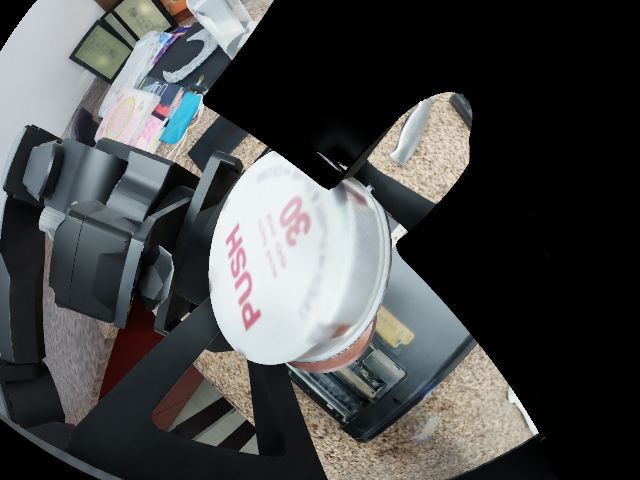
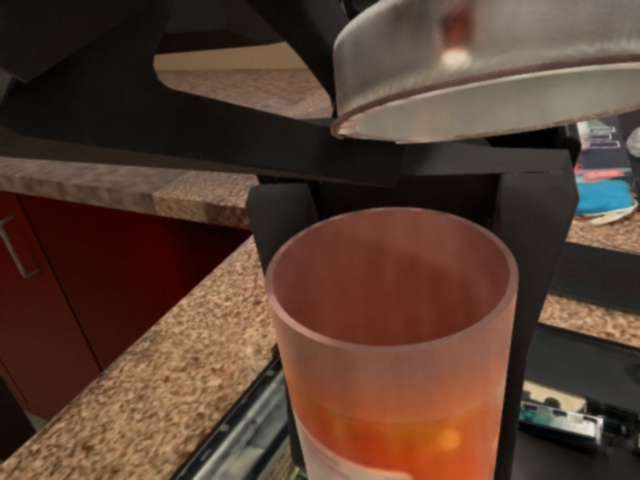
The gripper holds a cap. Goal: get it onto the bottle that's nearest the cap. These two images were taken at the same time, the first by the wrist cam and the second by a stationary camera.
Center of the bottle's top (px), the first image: (313, 315)
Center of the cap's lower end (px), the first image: (296, 258)
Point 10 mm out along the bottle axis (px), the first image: (305, 319)
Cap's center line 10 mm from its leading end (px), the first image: (269, 252)
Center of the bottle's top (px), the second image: (386, 264)
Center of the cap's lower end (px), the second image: (501, 115)
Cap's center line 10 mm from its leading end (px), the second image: (497, 57)
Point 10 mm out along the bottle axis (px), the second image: (384, 221)
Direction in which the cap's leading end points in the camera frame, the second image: [0.09, 0.99, 0.06]
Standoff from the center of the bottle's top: 28 mm
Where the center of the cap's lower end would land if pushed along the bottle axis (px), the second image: (490, 250)
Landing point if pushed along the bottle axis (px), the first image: (320, 261)
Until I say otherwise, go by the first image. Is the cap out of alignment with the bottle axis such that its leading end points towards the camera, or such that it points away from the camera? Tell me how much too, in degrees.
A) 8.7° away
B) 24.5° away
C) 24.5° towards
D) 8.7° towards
C
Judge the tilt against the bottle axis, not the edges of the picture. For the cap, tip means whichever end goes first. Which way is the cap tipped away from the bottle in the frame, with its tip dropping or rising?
dropping
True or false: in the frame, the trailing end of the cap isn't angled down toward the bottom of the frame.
True
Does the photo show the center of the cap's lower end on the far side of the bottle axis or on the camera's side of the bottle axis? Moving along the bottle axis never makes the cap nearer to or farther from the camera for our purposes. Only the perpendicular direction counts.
Camera's side
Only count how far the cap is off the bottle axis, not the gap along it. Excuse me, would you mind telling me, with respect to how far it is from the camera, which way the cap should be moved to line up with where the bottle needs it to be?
Farther from the camera
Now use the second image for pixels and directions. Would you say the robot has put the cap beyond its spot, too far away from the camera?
Yes
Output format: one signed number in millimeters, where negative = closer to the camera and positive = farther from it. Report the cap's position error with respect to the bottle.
6
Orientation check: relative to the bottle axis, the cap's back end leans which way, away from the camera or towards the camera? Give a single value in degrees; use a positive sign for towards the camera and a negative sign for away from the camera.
-26.8
